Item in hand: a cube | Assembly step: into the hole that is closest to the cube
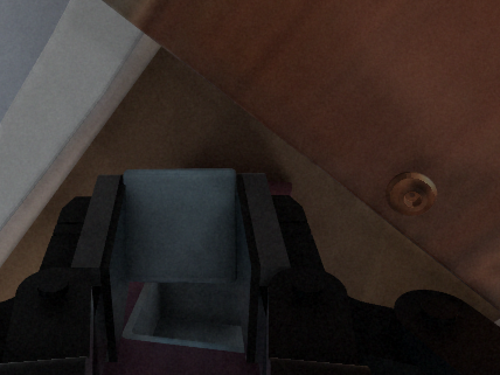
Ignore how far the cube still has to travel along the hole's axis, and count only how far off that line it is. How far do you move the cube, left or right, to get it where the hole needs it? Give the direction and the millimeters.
3 mm right

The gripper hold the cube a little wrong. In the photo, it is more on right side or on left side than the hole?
Left side

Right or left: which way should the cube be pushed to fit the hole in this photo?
It should be pushed to the right.

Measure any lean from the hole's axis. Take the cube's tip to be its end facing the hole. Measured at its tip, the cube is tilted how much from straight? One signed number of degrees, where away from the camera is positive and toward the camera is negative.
-24°
